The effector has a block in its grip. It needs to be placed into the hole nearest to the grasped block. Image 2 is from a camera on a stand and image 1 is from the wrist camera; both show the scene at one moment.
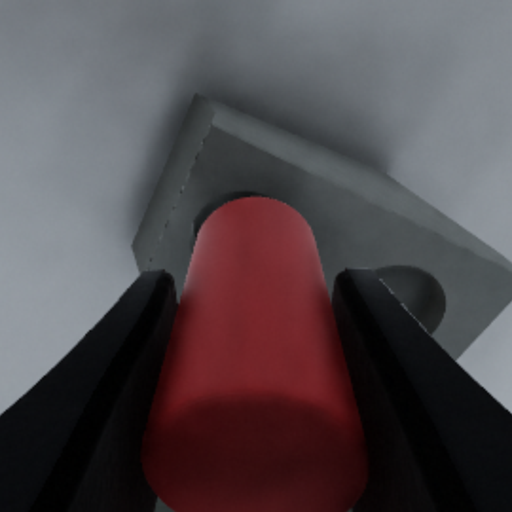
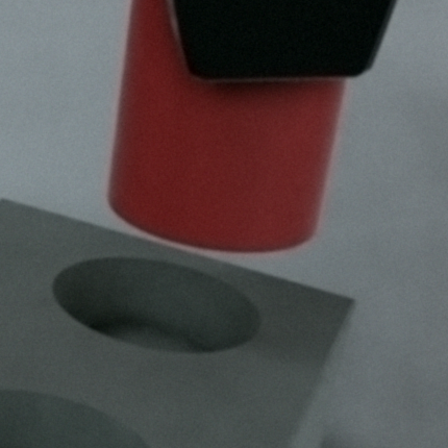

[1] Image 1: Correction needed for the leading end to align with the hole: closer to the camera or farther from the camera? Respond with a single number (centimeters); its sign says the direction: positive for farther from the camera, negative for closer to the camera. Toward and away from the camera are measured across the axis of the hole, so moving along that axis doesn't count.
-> 0.41
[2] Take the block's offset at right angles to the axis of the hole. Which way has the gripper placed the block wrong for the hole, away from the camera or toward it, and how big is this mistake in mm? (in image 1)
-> Toward the camera, 4.1 mm.
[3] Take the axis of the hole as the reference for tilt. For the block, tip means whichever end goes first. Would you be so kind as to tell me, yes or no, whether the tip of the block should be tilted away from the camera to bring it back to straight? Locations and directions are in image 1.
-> Yes
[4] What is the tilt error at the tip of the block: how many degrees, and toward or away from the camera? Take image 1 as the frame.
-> 2° toward the camera
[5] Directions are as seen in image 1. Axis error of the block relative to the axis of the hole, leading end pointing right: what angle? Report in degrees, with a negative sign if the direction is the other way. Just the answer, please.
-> 1
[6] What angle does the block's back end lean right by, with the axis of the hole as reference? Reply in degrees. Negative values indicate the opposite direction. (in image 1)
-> -1
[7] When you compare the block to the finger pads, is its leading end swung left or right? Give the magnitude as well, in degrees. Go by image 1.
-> 0 degrees
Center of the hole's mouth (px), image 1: [243, 243]
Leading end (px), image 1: [254, 252]
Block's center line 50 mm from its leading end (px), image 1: [252, 419]
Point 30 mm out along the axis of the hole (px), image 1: [242, 301]
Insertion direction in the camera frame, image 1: [0.08, -0.45, 0.89]
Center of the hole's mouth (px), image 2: [157, 301]
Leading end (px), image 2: [212, 213]
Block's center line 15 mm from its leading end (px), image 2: [230, 102]
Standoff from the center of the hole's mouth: 1.47 cm
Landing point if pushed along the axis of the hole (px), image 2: [191, 313]
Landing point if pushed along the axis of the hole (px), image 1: [253, 228]
